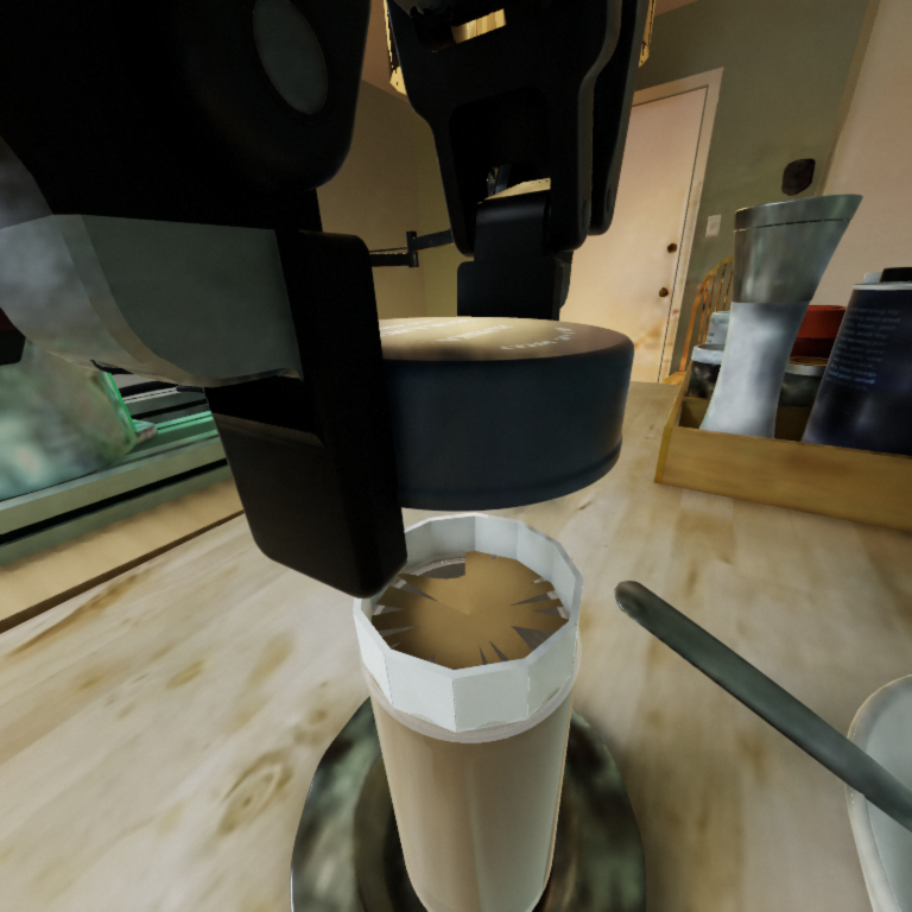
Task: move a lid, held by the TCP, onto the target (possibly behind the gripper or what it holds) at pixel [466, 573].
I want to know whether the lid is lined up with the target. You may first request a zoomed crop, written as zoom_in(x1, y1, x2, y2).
zoom_in(140, 270, 650, 780)
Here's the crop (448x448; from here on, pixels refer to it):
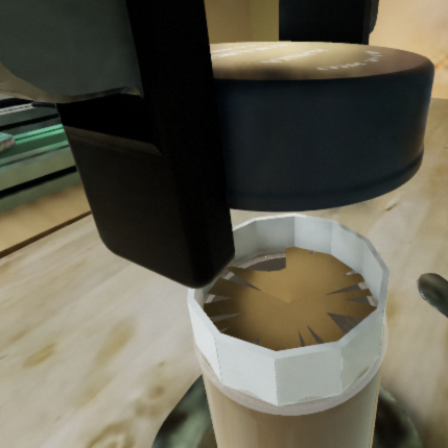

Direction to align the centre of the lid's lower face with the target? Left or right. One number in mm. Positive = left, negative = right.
-0.4

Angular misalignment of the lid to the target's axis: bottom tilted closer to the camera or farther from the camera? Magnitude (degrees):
1° farther

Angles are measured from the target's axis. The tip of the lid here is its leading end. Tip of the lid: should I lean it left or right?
Right.

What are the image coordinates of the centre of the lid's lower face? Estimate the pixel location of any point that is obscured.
[279, 140]

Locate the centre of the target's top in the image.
[287, 266]

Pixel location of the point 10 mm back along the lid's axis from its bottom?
[279, 89]

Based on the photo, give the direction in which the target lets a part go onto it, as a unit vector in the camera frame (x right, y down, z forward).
[0.05, 0.91, 0.41]

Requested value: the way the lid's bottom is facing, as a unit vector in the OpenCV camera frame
[0.00, 0.91, 0.42]

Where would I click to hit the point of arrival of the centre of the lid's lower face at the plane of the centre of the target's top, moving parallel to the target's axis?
[285, 265]

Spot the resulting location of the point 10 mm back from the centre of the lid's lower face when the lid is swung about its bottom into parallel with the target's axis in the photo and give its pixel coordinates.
[277, 88]

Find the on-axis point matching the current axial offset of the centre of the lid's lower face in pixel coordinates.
[281, 140]
